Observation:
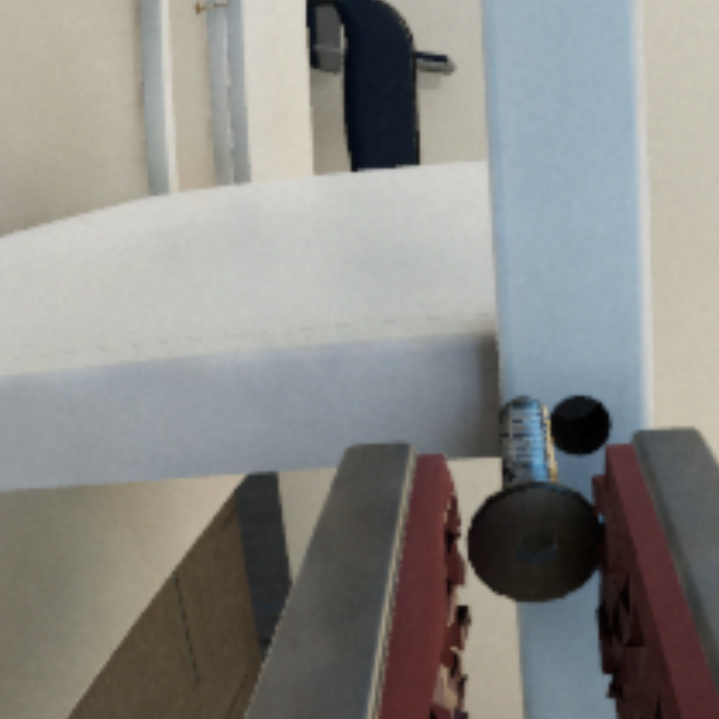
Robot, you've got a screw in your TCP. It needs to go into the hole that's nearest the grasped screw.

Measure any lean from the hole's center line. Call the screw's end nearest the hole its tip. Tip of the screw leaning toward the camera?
Yes
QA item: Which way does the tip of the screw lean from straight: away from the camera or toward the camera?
The tip leans 5° toward the camera.
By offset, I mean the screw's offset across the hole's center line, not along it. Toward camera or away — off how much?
2 mm toward the camera.
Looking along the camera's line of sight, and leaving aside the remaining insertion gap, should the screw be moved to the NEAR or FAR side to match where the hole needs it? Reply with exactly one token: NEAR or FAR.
FAR
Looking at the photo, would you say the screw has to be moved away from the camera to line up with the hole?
Yes
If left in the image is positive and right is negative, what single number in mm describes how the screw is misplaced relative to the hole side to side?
+5 mm
